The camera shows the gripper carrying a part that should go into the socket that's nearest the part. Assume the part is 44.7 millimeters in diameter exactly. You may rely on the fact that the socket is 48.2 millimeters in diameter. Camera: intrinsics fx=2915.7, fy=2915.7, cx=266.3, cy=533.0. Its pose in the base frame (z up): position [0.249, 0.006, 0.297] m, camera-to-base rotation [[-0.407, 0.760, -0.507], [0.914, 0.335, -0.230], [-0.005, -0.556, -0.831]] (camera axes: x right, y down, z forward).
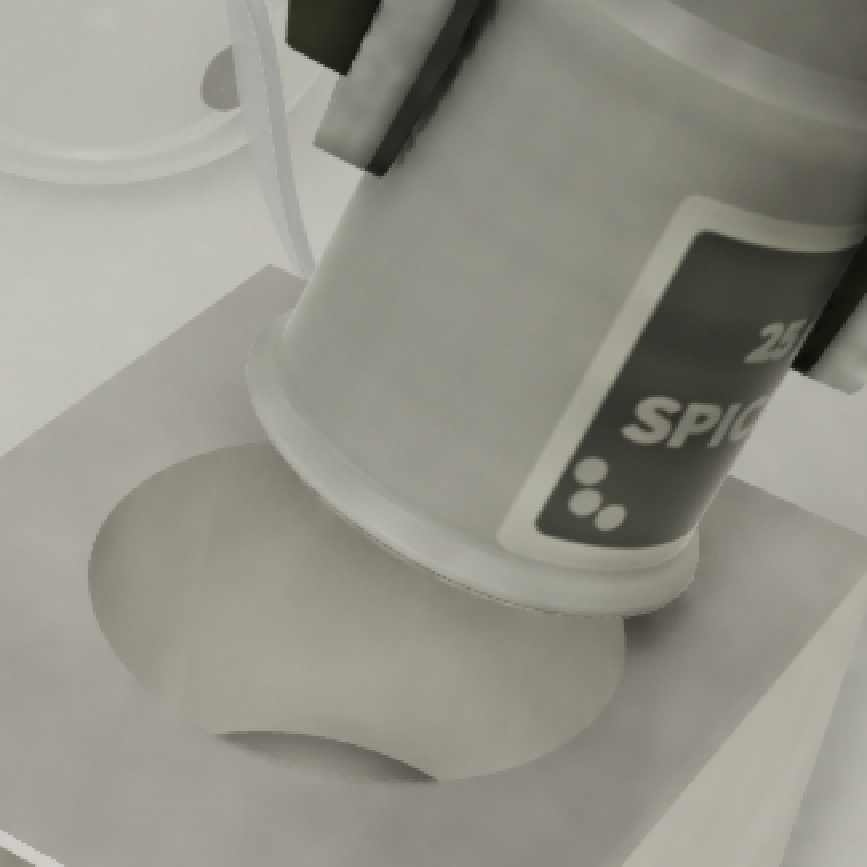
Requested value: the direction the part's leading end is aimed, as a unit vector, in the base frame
[0.49, -0.22, -0.85]
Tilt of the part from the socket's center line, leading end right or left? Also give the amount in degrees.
left, 14°
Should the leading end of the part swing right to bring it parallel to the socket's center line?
yes
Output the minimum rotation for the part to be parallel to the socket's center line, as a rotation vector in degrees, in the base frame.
[12, 9, 4]
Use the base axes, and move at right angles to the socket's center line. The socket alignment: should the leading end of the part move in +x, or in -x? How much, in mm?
+x, 12.2 mm
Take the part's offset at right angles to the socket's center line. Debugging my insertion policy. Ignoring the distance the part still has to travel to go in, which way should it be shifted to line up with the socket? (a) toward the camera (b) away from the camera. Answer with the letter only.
a
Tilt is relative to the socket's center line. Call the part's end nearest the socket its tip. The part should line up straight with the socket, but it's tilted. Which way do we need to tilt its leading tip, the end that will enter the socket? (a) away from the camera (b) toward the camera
a
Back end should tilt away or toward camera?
toward
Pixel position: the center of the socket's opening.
[358, 598]
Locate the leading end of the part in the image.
[465, 471]
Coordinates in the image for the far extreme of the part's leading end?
[480, 362]
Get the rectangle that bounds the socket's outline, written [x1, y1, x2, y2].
[88, 439, 624, 781]
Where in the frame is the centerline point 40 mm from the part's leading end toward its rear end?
[669, 97]
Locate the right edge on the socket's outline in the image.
[625, 656]
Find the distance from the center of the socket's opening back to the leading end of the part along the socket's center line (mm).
7.6 mm
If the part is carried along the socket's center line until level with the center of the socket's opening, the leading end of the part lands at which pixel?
[450, 538]
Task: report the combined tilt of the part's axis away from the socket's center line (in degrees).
15°
